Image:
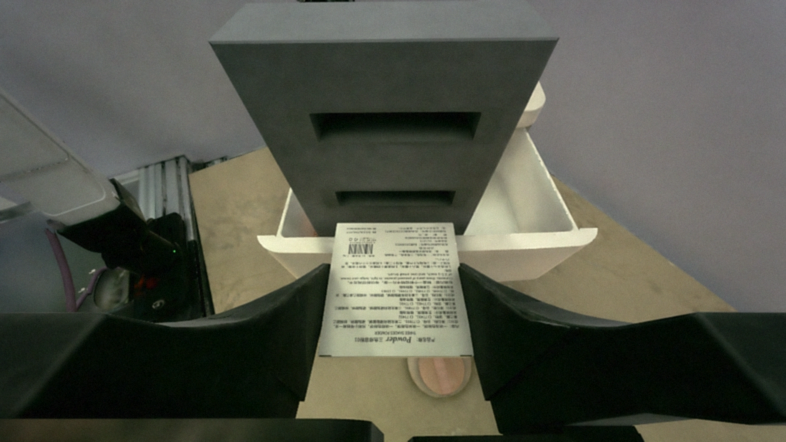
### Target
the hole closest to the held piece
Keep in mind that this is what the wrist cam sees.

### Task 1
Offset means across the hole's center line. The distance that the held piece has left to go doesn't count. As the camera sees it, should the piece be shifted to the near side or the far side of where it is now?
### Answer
the near side
